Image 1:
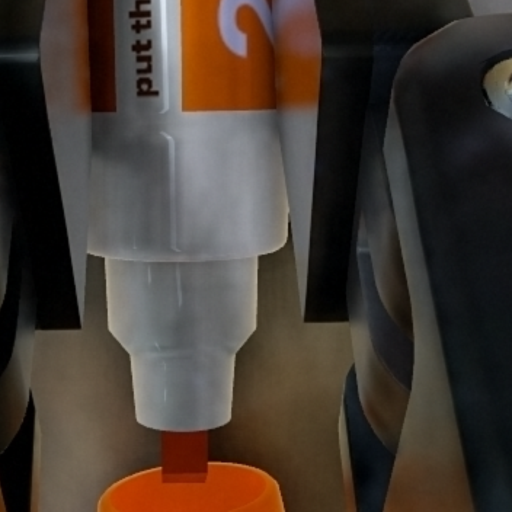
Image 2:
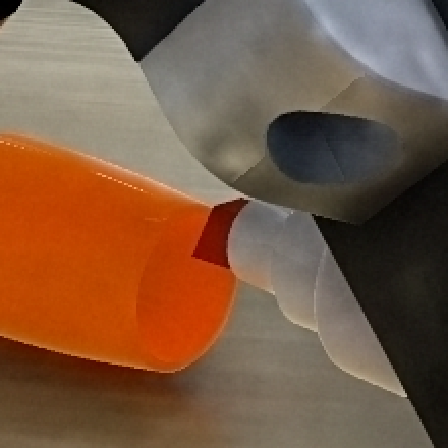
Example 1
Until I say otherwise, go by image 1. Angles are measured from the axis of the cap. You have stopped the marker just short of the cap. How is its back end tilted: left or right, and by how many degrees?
Right, 5°
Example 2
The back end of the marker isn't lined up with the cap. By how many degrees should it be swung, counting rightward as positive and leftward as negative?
-5°
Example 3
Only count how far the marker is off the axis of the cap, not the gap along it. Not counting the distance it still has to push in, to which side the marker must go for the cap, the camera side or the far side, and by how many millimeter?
To the far side, 5.2 mm.
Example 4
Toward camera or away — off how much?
5.2 mm toward the camera.
